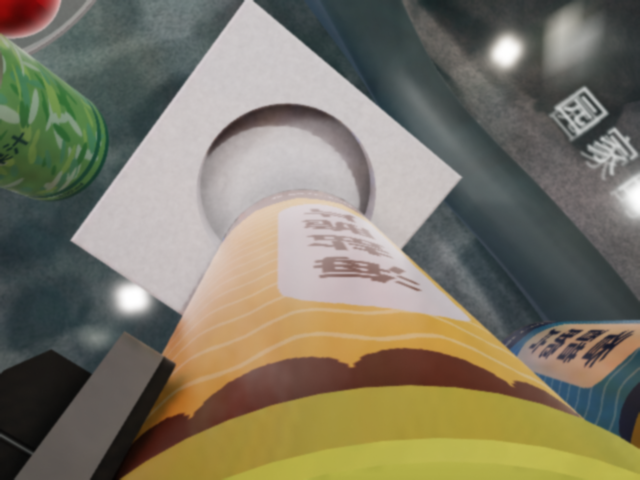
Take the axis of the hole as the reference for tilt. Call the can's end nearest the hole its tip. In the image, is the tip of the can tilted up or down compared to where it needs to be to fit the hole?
down
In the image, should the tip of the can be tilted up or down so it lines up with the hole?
up
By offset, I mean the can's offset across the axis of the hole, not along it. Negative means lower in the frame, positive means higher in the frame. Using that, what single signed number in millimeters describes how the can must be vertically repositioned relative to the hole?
+30.9 mm
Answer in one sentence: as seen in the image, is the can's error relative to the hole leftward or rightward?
Its error is rightward.
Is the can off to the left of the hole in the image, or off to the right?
It's off to the right.
